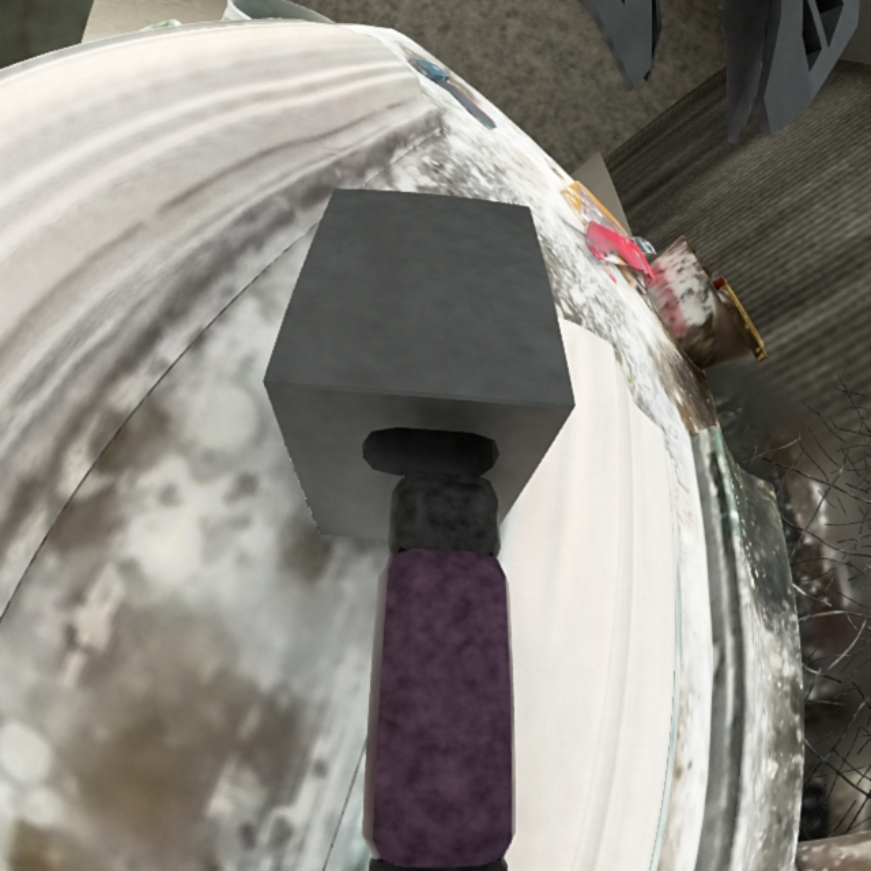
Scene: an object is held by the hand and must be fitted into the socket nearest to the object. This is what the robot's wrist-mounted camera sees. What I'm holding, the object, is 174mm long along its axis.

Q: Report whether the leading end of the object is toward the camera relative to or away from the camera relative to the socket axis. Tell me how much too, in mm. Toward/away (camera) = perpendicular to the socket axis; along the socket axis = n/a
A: Away, 7.6 mm

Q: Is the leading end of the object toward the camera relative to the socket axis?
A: No
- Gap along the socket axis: 1.2 mm

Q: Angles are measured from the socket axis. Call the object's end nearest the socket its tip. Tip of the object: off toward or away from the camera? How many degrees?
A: Away, 7°

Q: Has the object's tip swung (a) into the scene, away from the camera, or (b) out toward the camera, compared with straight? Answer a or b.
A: a
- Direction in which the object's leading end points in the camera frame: [0.02, -0.78, 0.63]

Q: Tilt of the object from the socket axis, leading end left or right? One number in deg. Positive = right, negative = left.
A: 0
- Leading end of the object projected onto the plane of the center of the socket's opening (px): (444, 477)
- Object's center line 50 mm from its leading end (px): (438, 787)
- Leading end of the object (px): (444, 483)
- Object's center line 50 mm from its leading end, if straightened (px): (438, 781)
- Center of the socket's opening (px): (430, 455)
